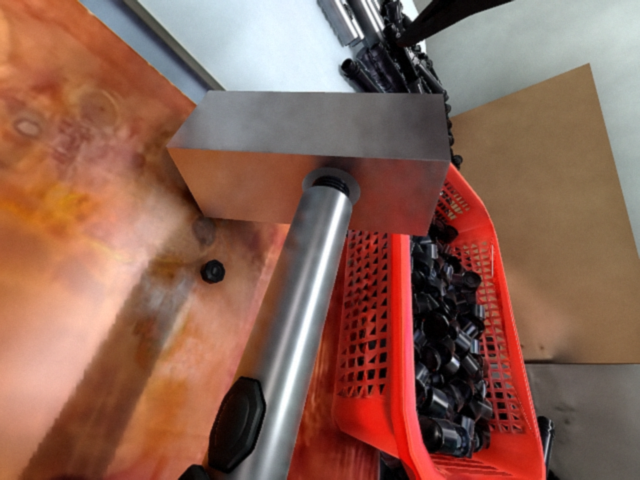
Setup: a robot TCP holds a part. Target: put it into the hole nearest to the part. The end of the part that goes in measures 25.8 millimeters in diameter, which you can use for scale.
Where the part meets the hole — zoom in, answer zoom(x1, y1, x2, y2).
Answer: zoom(200, 80, 490, 370)
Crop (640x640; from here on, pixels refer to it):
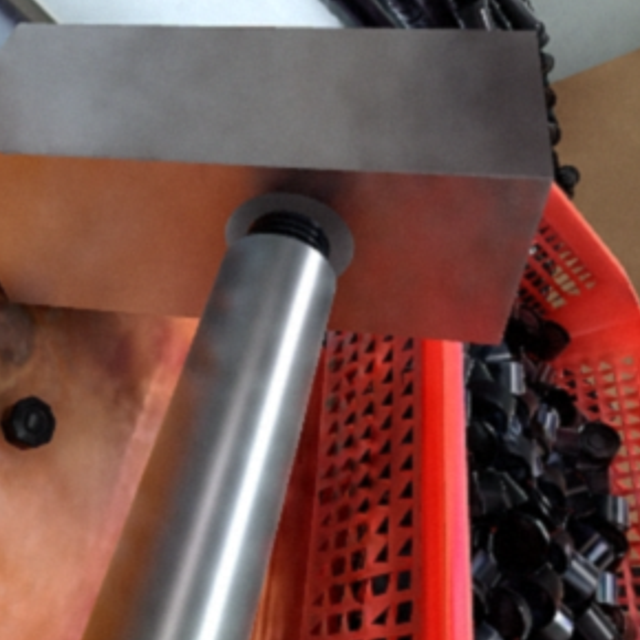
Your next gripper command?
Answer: Tilt the part's rear end 4° to the right and 4° nearer to the camera, pivoting on its leading end. Shift the part 5 mm further from the camera. Then guide it straight in.
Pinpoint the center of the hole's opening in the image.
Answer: (288, 244)
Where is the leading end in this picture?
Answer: (290, 237)
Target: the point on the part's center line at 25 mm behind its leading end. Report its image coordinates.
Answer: (264, 323)
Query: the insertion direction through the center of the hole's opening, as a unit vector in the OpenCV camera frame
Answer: [0.17, -0.79, 0.59]
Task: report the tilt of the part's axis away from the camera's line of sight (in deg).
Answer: 48
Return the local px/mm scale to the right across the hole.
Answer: 4.2
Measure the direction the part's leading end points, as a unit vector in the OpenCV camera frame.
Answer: [0.24, -0.81, 0.53]
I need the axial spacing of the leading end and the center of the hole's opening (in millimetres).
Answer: 3
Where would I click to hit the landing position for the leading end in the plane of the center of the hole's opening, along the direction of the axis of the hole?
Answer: (292, 228)
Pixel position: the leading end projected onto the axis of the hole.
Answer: (286, 253)
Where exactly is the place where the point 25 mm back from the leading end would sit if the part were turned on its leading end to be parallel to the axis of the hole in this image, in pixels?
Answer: (272, 320)
